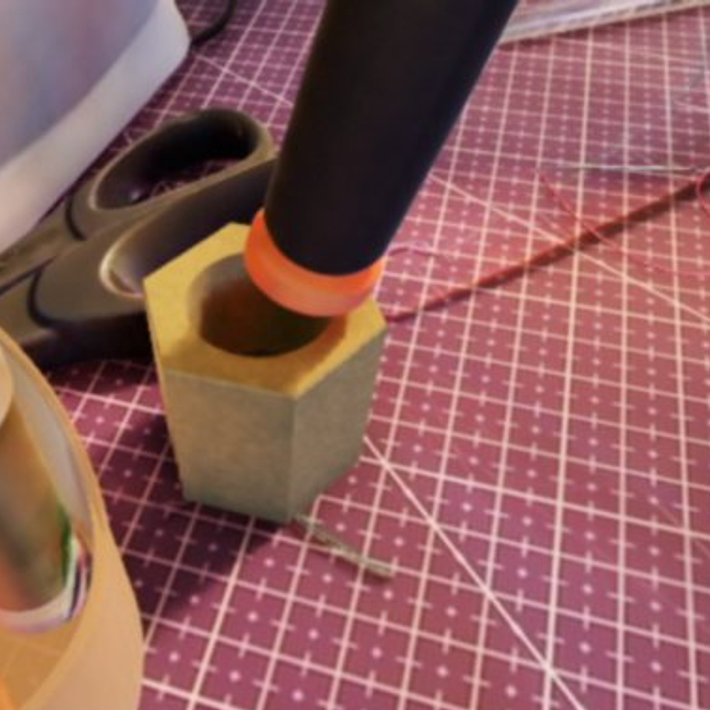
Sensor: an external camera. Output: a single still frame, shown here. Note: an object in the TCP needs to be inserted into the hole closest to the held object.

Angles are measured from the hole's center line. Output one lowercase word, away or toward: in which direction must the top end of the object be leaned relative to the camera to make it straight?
away
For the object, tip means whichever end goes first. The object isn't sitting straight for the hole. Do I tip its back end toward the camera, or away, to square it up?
Away
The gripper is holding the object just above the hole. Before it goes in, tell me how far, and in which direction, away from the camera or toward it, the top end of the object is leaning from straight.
2 degrees, toward the camera
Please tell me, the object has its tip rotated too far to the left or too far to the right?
Too far to the left.
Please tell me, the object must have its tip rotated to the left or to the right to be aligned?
To the right.
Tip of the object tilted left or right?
Left
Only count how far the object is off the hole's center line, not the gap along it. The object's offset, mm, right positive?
6.8 mm
